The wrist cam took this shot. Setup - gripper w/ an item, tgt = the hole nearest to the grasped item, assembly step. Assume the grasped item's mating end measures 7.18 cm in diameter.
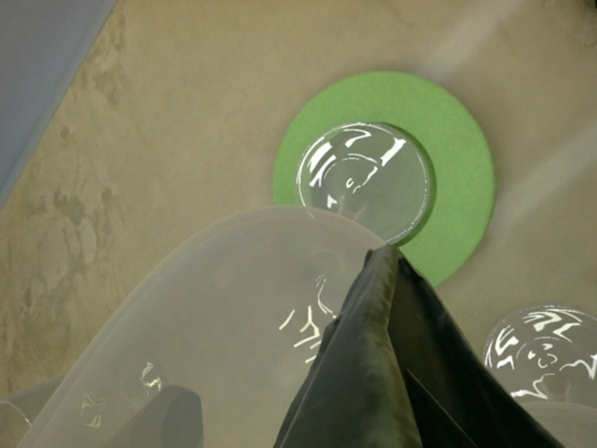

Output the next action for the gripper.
Tilt the item's rear end 18° toward the top of the picture and 11° to the far side, pivoting on its leading end. Then guide it straight in.
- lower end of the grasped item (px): [359, 187]
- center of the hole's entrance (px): [369, 188]
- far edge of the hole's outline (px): [310, 189]
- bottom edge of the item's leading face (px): [363, 248]
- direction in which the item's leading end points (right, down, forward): [0.27, -0.39, 0.88]
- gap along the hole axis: 16 mm
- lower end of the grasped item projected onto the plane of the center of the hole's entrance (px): [369, 187]
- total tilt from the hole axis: 21°
